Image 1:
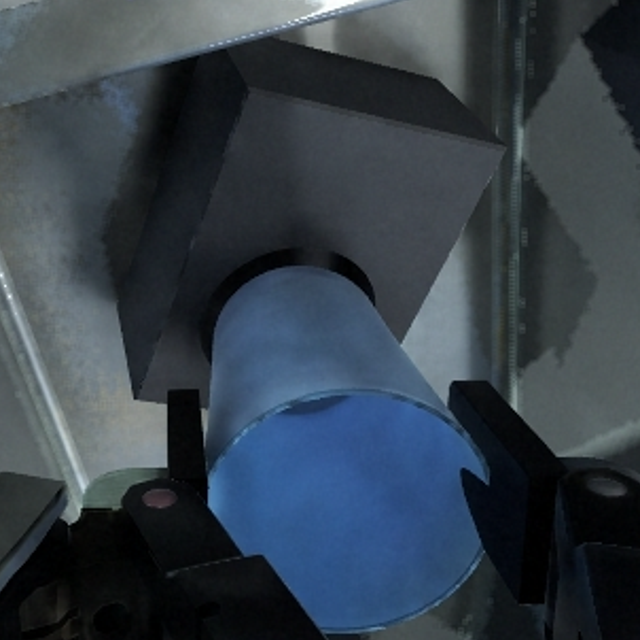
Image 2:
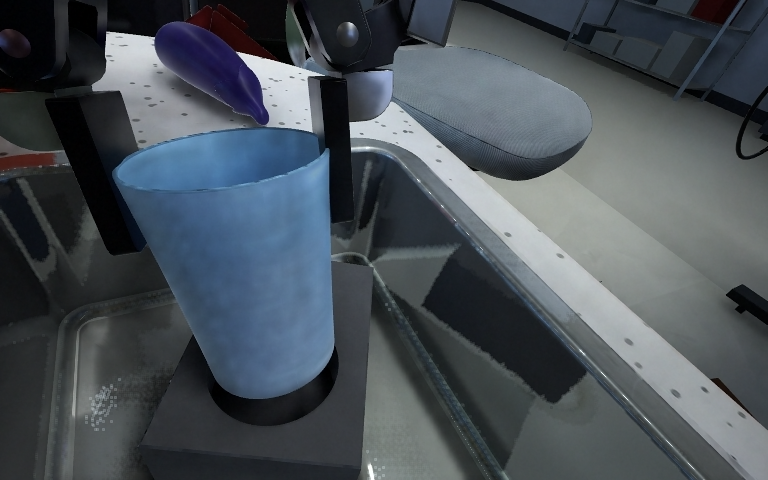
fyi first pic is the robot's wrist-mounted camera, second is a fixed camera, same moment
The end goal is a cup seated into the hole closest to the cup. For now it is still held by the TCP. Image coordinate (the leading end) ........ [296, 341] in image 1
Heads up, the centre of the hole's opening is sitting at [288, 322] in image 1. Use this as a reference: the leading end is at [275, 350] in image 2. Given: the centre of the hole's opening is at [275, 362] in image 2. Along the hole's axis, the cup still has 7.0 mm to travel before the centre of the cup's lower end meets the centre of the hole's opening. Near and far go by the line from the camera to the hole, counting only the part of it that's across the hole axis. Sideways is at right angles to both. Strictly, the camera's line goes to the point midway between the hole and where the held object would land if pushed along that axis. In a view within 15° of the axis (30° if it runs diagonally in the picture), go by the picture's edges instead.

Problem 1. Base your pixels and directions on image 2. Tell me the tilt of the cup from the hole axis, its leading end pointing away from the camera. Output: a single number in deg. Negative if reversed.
-12
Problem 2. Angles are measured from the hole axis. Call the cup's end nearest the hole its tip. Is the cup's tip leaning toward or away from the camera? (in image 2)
It's leaning toward the camera.
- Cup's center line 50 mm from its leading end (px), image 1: [330, 462]
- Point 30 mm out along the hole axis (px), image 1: [325, 408]
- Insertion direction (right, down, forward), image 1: [-0.14, -0.55, 0.82]
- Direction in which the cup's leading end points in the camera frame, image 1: [0.03, -0.37, 0.93]
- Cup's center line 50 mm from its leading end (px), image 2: [243, 214]
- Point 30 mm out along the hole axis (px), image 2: [276, 305]
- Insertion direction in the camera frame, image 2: [-0.19, 0.75, 0.63]
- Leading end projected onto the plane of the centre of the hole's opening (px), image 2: [275, 362]
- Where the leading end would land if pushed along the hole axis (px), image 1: [288, 322]
